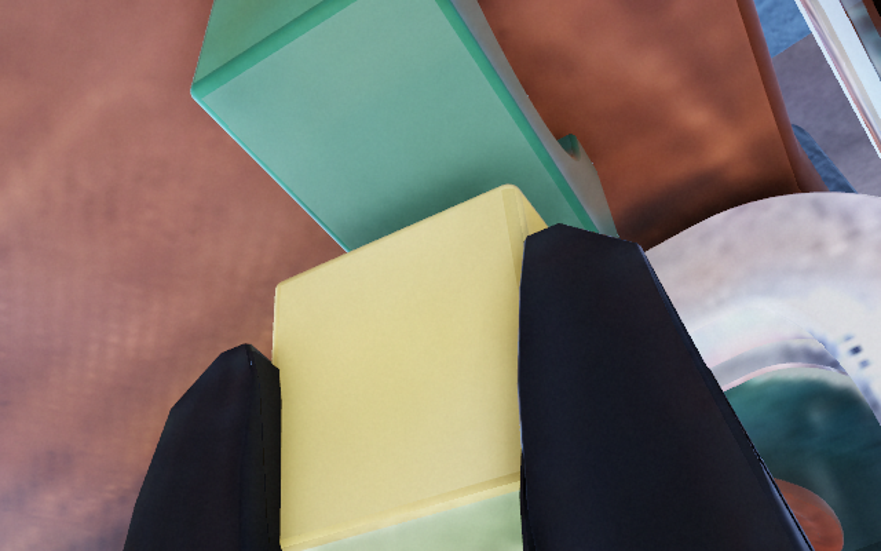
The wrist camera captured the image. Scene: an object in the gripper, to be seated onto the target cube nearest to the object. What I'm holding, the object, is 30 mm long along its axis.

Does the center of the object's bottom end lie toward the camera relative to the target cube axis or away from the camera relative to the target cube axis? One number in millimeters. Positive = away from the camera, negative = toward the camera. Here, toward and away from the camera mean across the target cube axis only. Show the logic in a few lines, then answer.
Leading end at (452, 296), target cube at (445, 211)
Gap along the axis ≈ 13.1 mm
Pushed straight on, it lands at (443, 221)
Its miss has a component of 10.5 px away from the camera
Scale that way ≈ 5.88 px/mm
Offset = 10.5 / 5.88 = 1.8 mm
Final answer: 1.8

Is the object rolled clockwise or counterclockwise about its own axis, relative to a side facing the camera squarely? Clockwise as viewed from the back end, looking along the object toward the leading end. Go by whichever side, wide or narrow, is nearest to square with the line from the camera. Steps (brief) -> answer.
Across its leading end, its midline runs from (347, 337) to (570, 250)
Square to the camera, that would run from (325, 310) to (579, 283)
So it's rolled about 26° counterclockwise
Final answer: counterclockwise

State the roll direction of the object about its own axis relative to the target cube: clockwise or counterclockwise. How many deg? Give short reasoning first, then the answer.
Across its leading end, its midline runs from (347, 337) to (570, 250)
Matched to the target cube, that would run from (348, 338) to (569, 250)
So it's rolled about 1° clockwise
Final answer: clockwise, 1°

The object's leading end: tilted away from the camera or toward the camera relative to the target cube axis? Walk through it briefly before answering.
Leading end at (452, 296)
20 mm back along its center line: (469, 458)
If it were straight, that would be at (468, 444)
The difference has a component of 15.2 px away from the camera
At about 5.33 px/mm, that's 15.2 / 5.33 = 2.9 mm
Its back end leans asin(2.9 / 20) = 8° that way, so its leading end points toward the camera
Final answer: toward

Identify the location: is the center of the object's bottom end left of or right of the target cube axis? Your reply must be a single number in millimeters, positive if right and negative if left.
-0.3
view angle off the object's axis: 56°
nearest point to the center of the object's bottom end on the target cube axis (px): (453, 286)
